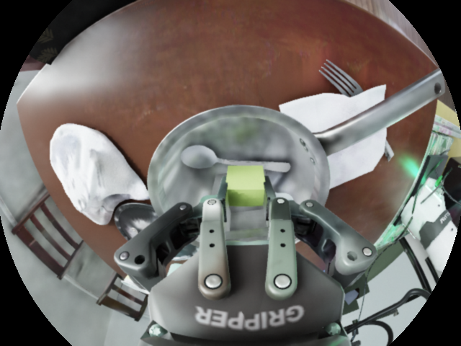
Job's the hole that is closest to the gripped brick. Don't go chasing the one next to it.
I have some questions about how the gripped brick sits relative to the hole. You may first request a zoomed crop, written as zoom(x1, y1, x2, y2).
zoom(200, 140, 300, 240)
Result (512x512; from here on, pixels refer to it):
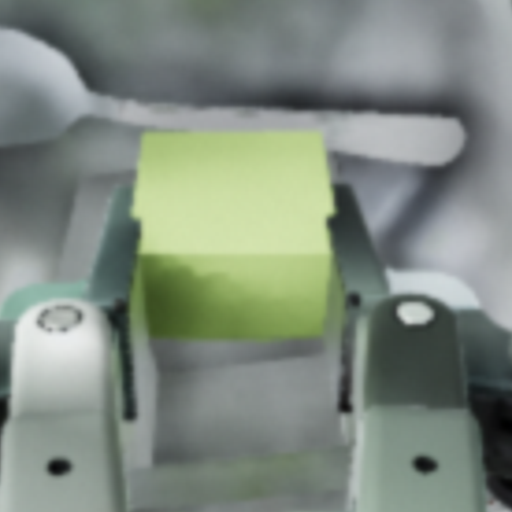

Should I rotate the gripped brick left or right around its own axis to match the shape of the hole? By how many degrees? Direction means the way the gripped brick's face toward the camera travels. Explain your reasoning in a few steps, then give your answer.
Across its leading end, its midline runs from (156,288) to (308,287)
Matched to the hole, that would run from (156,289) to (308,286)
So it's rolled about 1° left
So: Right, 1°

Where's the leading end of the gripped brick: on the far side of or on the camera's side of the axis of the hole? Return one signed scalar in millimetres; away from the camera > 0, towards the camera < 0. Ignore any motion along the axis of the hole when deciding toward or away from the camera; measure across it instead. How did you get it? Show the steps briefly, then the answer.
Leading end at (232,288), hole at (235,379)
Gap along the axis ≈ 4.6 mm
Pushed straight in, it lands at (236,306)
Its miss has a component of 70.6 px away from the camera
Scale that way ≈ 3.87 px/mm
Offset = 70.6 / 3.87 = 18.2 mm
So: 18.2

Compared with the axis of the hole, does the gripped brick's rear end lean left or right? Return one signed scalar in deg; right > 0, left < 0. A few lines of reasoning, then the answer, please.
Leading end at (232,288)
20 mm back along its center line: (233,204)
If it were straight, that would be at (214,199)
The difference has a component of 17.1 px right
At about 6.0 px/mm, that's 17.1 / 6.0 = 2.8 mm
Its rear end leans asin(2.8 / 20) = 8° that way, so its leading end points left
So: 8

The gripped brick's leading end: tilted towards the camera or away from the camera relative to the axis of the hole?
Away

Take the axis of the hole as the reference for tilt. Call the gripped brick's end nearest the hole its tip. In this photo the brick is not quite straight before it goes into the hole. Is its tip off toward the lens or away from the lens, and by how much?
Away from the lens, 6°

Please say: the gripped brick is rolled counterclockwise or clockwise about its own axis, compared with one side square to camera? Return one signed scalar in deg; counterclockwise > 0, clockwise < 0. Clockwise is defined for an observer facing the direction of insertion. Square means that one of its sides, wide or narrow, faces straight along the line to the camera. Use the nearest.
1

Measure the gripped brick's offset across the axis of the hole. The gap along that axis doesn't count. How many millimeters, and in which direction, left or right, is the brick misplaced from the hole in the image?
2.7 mm, right

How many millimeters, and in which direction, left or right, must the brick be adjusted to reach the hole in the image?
2.7 mm, left
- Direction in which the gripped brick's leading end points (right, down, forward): [0.05, 0.80, 0.60]
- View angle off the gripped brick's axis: 44°
